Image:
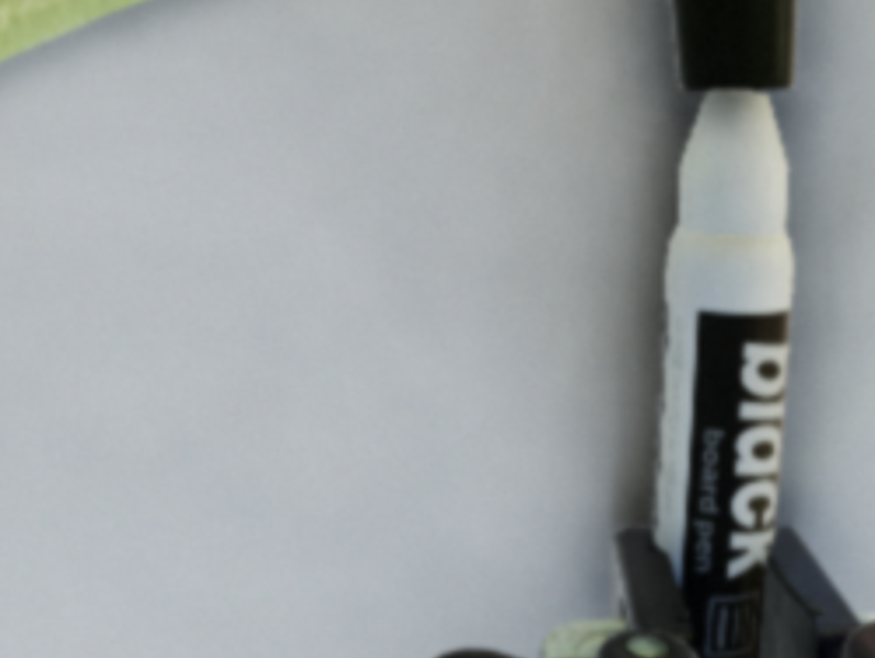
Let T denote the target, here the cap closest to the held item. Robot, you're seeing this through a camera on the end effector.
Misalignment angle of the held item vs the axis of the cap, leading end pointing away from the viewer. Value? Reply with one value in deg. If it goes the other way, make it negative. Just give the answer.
0
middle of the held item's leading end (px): x=737, y=92
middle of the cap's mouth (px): x=736, y=86
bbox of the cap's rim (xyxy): [681, 84, 791, 88]
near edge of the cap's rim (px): x=736, y=84
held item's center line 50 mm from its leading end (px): x=718, y=451
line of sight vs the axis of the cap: 88 degrees
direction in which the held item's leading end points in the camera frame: [0.02, -0.95, -0.30]
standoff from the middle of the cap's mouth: 1 mm
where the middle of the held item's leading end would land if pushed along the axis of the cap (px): x=737, y=86
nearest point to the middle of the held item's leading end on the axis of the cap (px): x=736, y=92
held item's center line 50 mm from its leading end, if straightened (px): x=739, y=452
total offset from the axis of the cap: 0 mm
